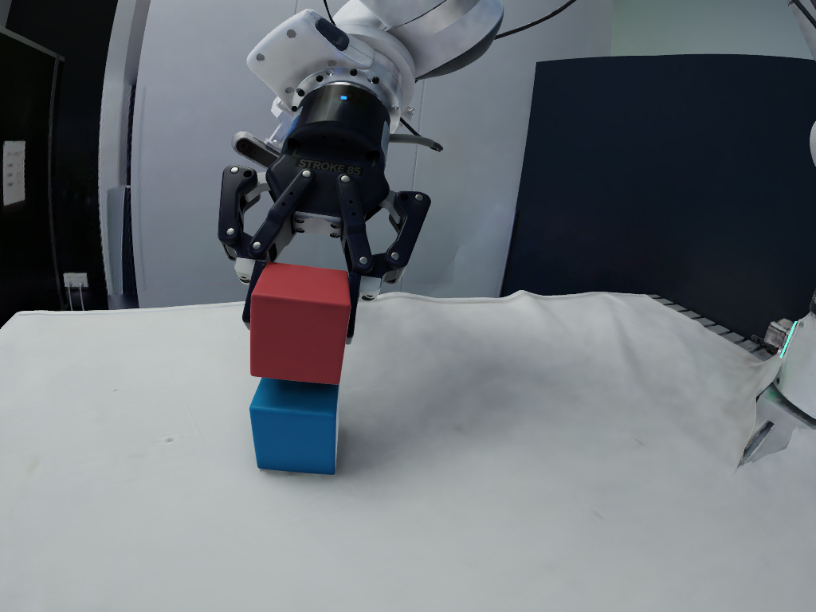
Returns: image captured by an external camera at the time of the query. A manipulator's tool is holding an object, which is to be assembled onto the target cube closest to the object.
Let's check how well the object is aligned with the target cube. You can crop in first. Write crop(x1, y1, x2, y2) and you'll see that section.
crop(210, 250, 420, 460)
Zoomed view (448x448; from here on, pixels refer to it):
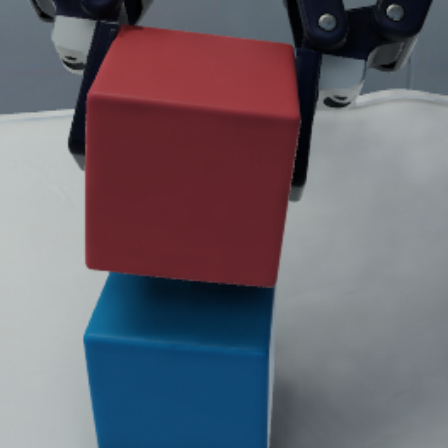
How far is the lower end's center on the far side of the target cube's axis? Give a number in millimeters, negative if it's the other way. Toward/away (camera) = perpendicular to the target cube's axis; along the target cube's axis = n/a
5.4
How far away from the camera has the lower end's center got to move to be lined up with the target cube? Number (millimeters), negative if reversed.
-5.4
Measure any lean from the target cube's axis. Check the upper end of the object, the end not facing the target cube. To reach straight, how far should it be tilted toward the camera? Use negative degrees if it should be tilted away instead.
-5°
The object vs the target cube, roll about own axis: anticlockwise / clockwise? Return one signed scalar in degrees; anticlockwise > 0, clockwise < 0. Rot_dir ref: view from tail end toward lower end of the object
5
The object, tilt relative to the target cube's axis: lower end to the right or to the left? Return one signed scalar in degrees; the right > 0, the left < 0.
-4
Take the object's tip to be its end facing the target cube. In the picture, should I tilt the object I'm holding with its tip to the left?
No
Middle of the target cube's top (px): (186, 292)
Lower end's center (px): (186, 229)
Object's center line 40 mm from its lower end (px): (197, 99)
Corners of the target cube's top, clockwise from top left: (121, 241), (278, 254), (268, 351), (80, 335)
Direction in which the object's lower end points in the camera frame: [-0.20, 0.90, 0.40]
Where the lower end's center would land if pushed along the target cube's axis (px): (187, 281)
